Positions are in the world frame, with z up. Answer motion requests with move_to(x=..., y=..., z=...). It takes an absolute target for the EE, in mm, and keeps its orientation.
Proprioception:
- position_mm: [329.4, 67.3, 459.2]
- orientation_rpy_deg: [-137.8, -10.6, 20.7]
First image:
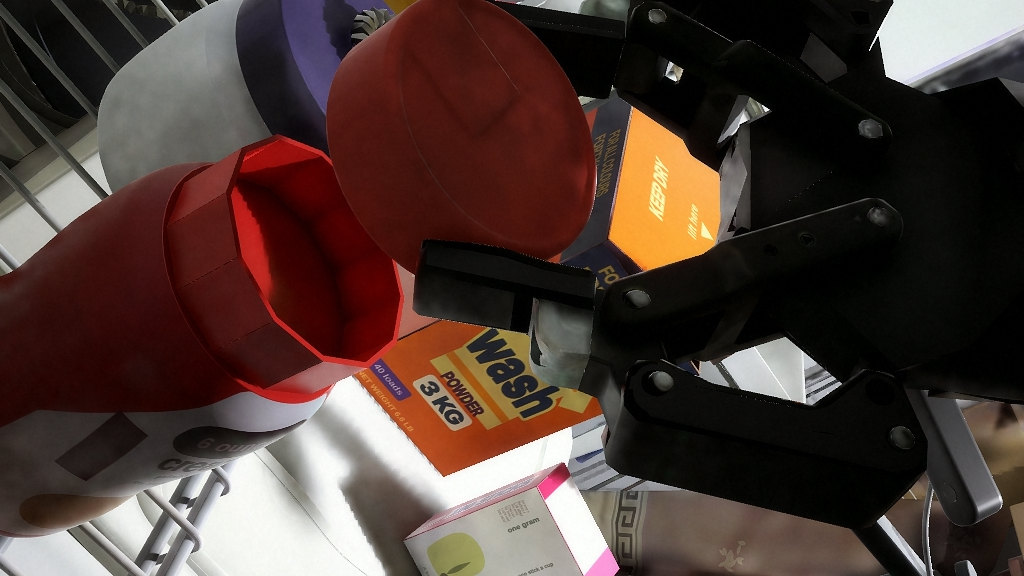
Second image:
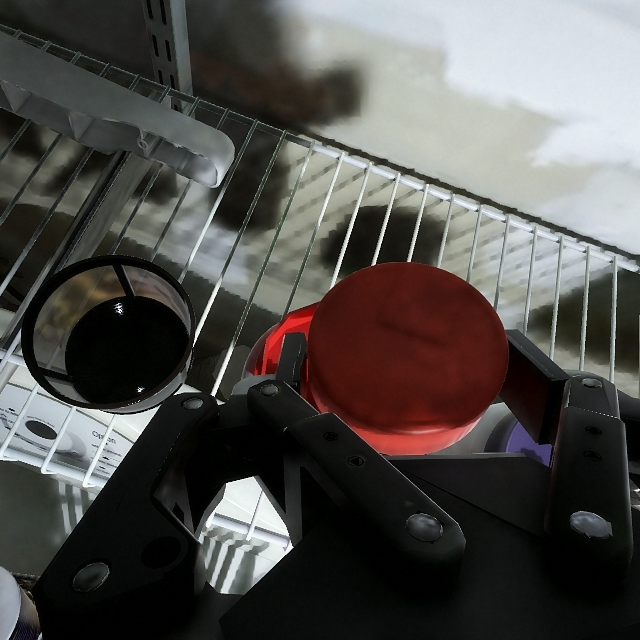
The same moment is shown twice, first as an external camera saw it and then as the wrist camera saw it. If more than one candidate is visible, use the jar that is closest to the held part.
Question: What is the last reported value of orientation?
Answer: [-137.8, -10.6, 20.7]

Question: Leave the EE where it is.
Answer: move_to(x=329.4, y=67.3, z=459.2)
